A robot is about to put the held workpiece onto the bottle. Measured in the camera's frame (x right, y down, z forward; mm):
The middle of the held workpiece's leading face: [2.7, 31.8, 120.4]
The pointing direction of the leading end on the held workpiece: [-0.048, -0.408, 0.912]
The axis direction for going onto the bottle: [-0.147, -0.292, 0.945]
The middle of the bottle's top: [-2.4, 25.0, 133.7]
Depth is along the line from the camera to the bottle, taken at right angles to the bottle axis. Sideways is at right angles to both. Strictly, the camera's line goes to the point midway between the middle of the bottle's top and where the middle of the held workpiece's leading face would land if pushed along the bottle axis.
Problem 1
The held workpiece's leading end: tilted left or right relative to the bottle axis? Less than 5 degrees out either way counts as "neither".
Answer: right

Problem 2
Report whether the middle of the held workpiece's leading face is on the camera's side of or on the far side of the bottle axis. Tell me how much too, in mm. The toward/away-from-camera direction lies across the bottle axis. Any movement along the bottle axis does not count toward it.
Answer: 3 mm to the far side

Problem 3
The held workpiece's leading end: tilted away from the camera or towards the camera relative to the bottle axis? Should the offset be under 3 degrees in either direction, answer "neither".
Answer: towards

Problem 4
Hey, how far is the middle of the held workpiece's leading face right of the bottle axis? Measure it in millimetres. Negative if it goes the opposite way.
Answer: 2
